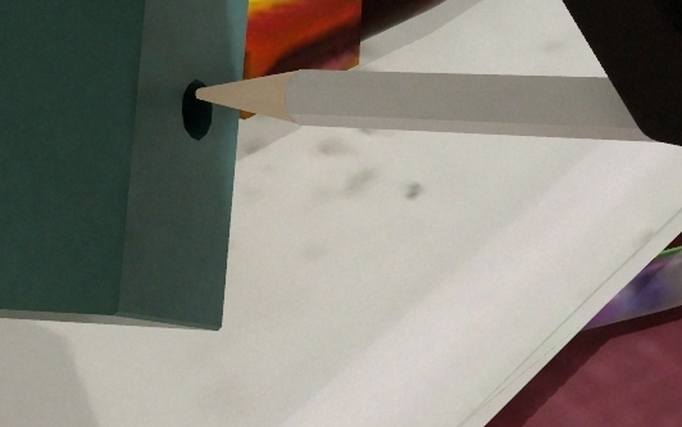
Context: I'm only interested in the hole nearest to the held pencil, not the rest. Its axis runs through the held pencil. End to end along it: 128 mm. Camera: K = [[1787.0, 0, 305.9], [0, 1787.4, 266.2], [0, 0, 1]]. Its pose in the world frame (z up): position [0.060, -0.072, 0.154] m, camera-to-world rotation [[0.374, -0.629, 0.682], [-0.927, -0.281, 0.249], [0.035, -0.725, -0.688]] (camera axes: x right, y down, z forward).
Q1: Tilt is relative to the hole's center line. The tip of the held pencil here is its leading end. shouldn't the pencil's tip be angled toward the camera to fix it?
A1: yes
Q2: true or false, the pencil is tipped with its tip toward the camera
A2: false
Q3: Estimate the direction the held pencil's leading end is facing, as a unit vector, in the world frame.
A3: [0.12, 0.93, -0.35]
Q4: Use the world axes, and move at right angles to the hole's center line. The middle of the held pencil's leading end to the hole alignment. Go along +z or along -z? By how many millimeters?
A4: -z, 1.4 mm
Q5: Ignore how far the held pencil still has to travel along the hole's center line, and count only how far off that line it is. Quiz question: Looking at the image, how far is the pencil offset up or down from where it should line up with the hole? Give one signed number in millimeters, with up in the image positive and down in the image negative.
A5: +1.8 mm
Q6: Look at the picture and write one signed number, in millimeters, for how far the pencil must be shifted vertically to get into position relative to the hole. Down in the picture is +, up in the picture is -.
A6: +1.8 mm
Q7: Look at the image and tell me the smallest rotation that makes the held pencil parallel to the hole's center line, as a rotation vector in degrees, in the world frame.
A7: [2, 2, 6]
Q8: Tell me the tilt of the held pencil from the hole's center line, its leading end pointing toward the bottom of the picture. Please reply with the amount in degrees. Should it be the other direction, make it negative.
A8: -2
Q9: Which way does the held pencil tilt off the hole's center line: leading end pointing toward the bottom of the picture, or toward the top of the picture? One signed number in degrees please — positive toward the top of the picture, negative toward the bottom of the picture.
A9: +2
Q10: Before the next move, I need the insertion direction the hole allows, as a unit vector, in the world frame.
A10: [0.00, 0.95, -0.32]
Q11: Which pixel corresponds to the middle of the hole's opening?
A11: (197, 109)
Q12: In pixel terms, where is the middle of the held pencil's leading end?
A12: (198, 93)
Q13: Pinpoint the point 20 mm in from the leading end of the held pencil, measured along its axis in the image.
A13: (345, 99)
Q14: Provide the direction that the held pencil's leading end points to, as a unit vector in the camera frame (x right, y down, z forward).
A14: [-0.83, -0.08, 0.55]
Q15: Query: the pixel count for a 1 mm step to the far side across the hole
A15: 4.4
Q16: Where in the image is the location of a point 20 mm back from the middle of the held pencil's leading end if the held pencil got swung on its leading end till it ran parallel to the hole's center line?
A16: (355, 92)
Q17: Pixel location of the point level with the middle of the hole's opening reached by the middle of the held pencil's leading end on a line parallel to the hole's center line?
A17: (197, 93)
